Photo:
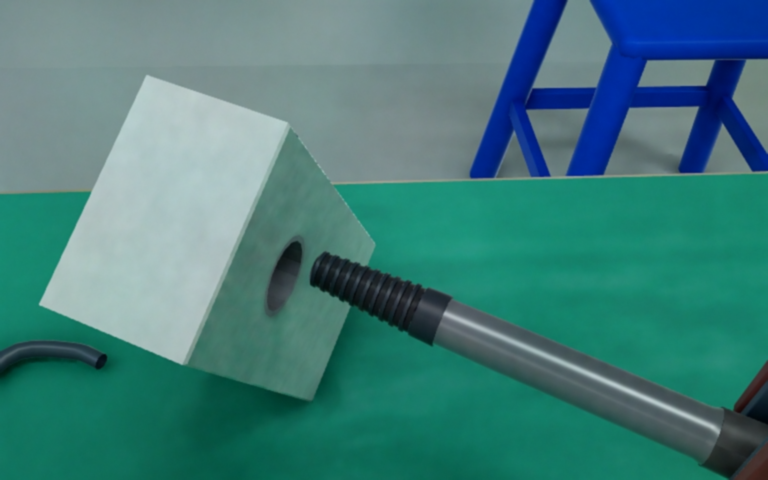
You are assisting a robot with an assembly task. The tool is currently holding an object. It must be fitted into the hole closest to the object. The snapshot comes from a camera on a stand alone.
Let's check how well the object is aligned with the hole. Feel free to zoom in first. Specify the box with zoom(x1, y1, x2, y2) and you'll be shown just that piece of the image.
zoom(210, 130, 480, 400)
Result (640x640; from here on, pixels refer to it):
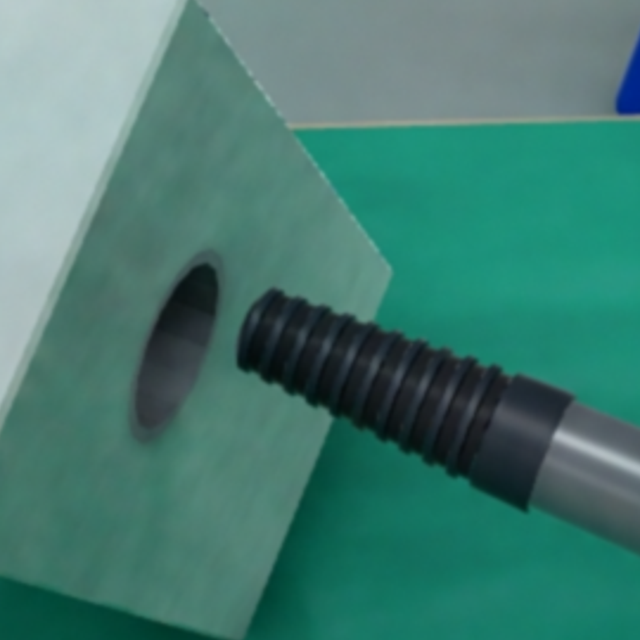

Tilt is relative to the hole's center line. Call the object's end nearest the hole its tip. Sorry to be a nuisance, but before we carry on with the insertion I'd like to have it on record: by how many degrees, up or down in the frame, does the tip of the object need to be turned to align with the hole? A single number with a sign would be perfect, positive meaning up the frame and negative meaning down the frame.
-2°

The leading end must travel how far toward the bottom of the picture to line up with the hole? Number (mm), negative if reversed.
4

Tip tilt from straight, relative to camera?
3° toward the camera.

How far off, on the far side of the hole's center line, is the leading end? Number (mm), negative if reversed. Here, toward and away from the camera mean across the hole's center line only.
-5

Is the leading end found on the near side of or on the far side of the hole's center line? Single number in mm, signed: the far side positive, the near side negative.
-5
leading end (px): [249, 325]
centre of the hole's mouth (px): [177, 346]
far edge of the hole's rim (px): [203, 355]
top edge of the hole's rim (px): [209, 262]
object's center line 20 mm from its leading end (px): [442, 407]
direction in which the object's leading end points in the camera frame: [-0.91, -0.38, 0.18]
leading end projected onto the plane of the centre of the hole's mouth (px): [177, 298]
